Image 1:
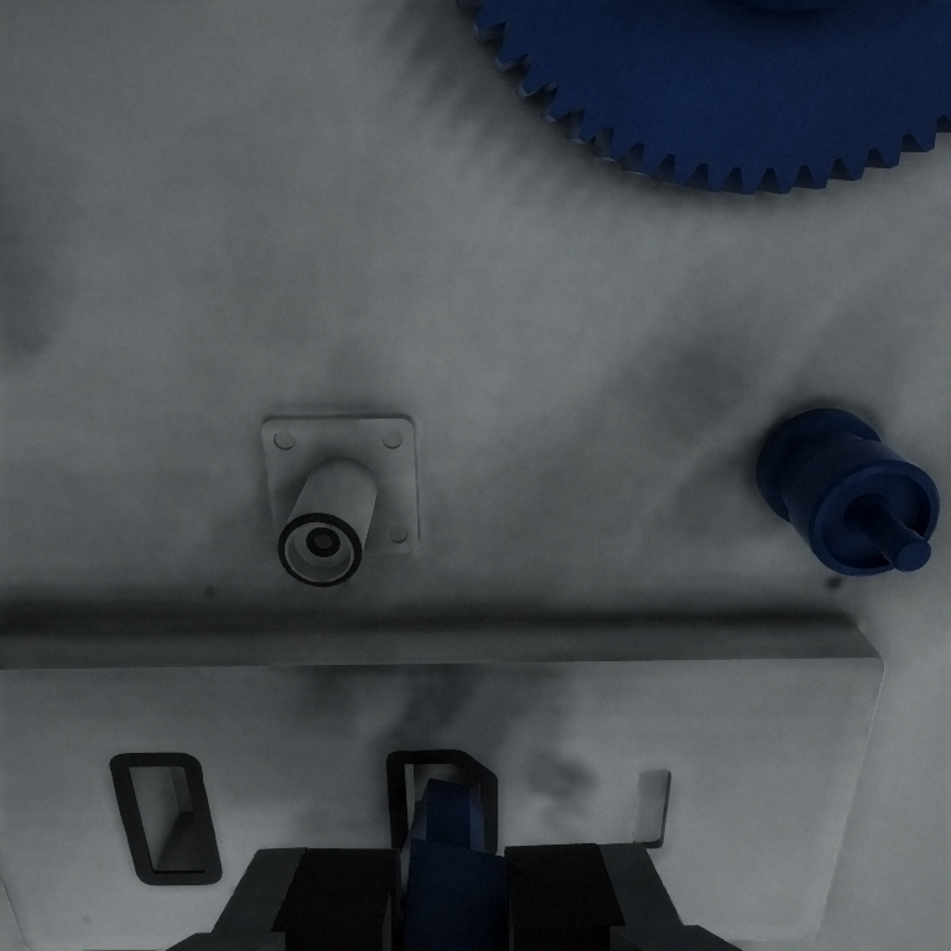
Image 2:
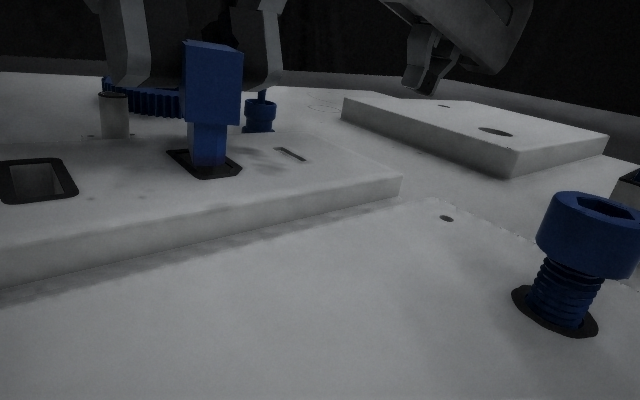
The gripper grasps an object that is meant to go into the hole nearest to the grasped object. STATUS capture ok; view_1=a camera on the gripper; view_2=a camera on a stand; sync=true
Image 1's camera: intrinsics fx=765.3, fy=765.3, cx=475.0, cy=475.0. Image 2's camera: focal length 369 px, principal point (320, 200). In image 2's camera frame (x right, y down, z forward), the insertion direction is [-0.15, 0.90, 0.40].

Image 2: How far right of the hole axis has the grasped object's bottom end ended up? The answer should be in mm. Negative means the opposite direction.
-0.2
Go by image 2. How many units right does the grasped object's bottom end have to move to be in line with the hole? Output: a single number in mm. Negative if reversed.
+0.2
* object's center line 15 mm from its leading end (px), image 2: (207, 96)
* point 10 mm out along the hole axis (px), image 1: (441, 883)
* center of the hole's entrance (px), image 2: (206, 161)
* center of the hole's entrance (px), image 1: (443, 816)
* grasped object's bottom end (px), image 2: (205, 154)
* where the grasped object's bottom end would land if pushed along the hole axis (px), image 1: (440, 819)
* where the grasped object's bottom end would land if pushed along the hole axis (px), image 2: (205, 162)
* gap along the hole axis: 2.2 mm
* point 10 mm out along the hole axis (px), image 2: (207, 124)
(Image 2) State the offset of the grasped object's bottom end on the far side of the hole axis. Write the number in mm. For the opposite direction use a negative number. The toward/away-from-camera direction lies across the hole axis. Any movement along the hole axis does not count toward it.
-0.5
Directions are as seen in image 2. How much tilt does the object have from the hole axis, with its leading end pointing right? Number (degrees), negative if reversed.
-0.2
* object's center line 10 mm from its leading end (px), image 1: (437, 902)
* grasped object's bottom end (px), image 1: (440, 832)
